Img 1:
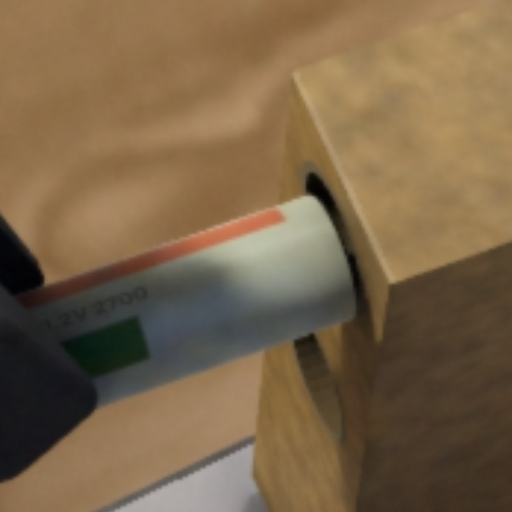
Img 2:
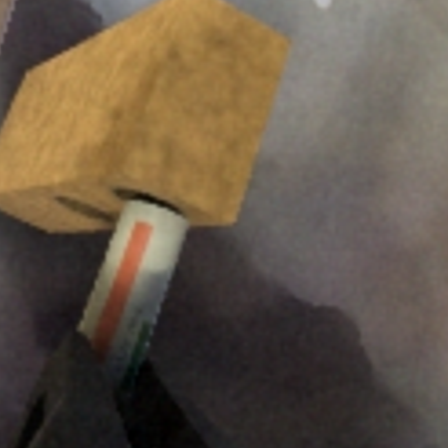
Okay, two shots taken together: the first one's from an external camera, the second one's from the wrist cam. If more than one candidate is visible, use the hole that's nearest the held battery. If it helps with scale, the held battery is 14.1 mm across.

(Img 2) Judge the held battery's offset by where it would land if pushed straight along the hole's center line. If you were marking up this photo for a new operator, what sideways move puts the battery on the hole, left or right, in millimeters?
Left, 3 mm
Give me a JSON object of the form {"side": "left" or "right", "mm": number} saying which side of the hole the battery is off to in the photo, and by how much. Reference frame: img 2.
{"side": "right", "mm": 3}
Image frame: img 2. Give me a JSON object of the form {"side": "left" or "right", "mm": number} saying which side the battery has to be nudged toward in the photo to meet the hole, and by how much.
{"side": "left", "mm": 3}
